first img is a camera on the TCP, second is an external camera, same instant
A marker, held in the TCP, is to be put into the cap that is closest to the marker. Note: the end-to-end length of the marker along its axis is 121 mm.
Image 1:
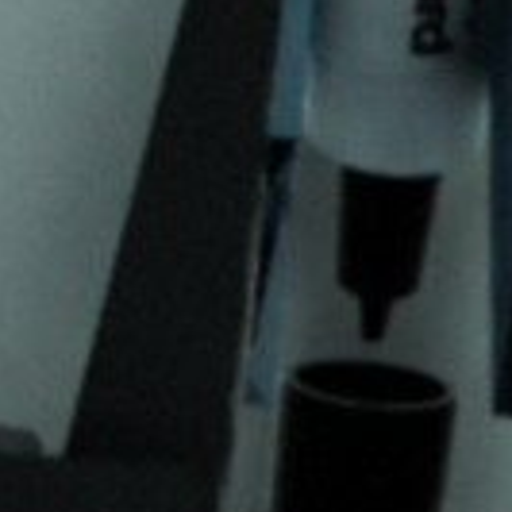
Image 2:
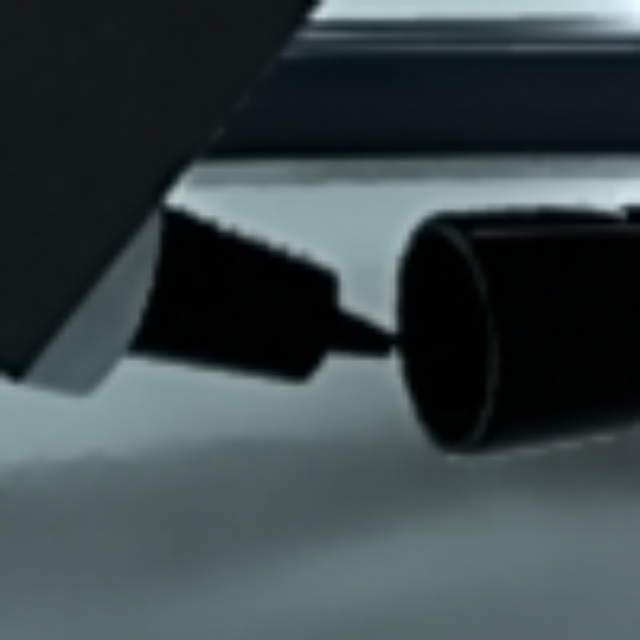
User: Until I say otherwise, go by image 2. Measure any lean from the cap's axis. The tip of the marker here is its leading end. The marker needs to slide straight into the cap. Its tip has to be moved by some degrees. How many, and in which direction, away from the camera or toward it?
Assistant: 9 degrees, toward the camera.

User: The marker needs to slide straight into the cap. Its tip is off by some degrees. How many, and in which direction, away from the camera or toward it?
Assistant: 9 degrees, away from the camera.

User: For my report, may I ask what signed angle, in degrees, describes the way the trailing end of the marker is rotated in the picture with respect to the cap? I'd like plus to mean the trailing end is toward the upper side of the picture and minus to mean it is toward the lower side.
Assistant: +18°
